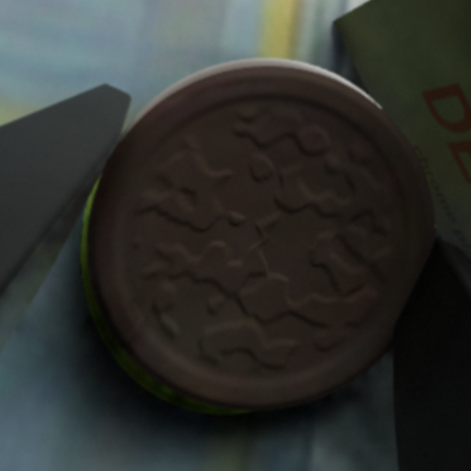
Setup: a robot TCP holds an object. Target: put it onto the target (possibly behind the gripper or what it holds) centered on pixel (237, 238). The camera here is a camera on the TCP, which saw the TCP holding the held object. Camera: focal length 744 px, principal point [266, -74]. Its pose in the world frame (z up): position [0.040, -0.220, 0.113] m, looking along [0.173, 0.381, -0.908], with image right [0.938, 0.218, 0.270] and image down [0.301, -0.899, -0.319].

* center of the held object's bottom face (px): [261, 220]
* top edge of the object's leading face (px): [267, 55]
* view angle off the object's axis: 24°
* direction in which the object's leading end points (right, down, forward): [-0.10, -0.04, 0.99]
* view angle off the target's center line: 14°
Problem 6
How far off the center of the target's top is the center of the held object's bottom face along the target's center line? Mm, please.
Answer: Unclear from nearly end-on: roughly 8 to 21 mm. A side view would settle it.
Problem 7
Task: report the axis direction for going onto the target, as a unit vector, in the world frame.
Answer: [0.00, 0.00, -1.00]
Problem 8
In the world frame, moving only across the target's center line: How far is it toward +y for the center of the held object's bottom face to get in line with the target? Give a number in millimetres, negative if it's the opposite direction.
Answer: -3.0
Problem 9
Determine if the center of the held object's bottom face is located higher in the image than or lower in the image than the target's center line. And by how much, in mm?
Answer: 2.9 mm higher
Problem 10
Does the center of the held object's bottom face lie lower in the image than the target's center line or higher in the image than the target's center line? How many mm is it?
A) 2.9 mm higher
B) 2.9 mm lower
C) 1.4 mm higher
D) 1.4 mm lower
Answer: A
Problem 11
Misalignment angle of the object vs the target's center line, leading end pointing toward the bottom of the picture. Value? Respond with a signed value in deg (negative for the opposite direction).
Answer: -22
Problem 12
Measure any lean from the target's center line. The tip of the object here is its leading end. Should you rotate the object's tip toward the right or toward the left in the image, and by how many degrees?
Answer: Toward the left, 9°
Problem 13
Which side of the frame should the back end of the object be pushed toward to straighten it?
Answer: Right
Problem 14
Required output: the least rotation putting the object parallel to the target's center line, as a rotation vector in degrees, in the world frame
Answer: [-23, 4, 0]
